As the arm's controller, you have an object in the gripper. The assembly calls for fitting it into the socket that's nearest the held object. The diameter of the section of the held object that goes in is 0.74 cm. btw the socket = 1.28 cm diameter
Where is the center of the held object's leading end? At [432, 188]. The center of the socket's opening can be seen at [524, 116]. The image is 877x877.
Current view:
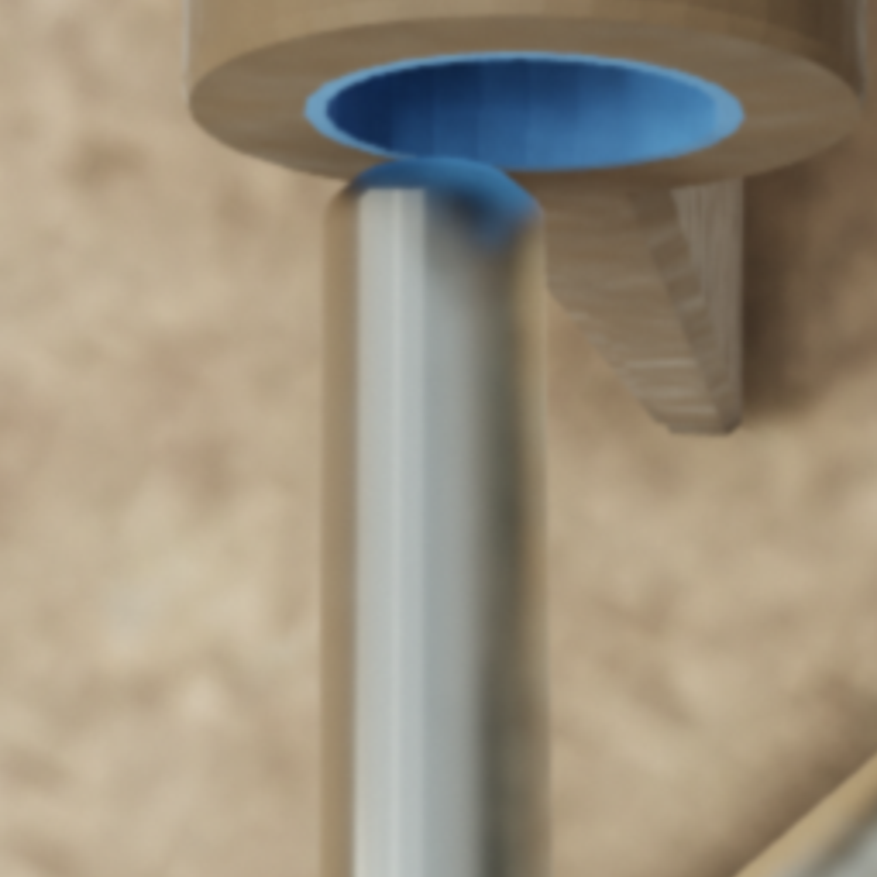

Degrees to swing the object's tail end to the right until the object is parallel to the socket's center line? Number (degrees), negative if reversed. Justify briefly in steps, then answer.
Leading end at [432, 188]
20 mm back along its center line: [435, 779]
If it were straight, that would be at [425, 789]
The difference has a component of 11.5 px to the right
At about 31.12 px/mm, that's 11.5 / 31.12 = 0.4 mm
Its tail end leans asin(0.4 / 20) = 1° that way, so its leading end points to the left
So: -1
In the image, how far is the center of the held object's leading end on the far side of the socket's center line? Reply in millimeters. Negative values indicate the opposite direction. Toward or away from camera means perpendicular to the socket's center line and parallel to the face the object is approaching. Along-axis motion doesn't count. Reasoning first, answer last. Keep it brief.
Leading end at [432, 188], socket at [524, 116]
Gap along the axis ≈ 1.6 mm
Pushed straight in, it lands at [433, 140]
Its miss has a component of 25.2 px further from the camera
Scale that way ≈ 8.07 px/mm
Offset = 25.2 / 8.07 = 3.1 mm
So: 3.1
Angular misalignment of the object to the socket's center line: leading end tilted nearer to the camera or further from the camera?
further
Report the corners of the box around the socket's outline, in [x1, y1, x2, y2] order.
[325, 58, 723, 166]
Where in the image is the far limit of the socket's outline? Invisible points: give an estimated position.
[520, 166]
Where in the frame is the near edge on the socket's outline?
[528, 58]
